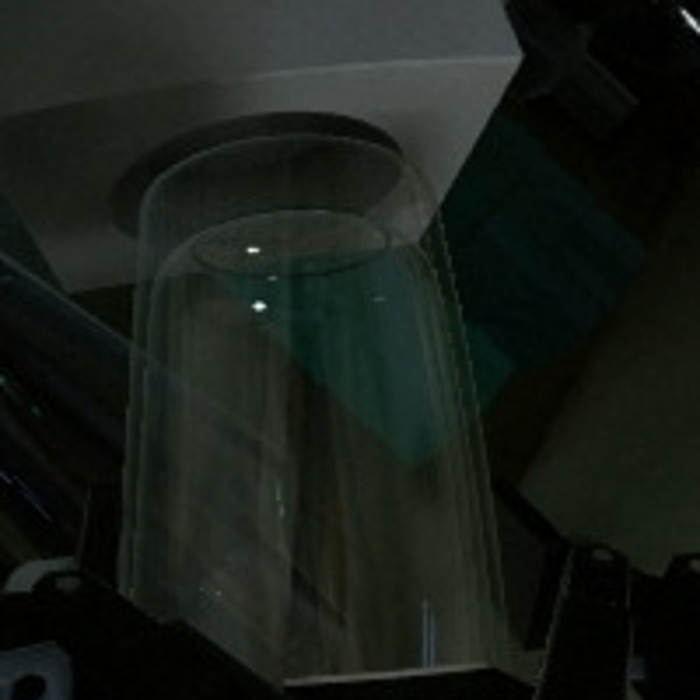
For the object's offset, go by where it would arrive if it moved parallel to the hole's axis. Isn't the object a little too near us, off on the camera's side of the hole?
Yes
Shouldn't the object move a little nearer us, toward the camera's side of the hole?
No
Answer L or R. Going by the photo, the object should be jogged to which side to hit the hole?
L
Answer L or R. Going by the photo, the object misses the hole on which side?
R
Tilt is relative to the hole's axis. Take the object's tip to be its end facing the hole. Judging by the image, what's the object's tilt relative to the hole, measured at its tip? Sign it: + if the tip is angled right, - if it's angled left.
7°
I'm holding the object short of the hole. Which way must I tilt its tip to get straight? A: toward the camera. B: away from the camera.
B
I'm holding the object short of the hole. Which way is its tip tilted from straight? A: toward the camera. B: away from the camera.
A
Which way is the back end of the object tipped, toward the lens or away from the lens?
Away from the lens
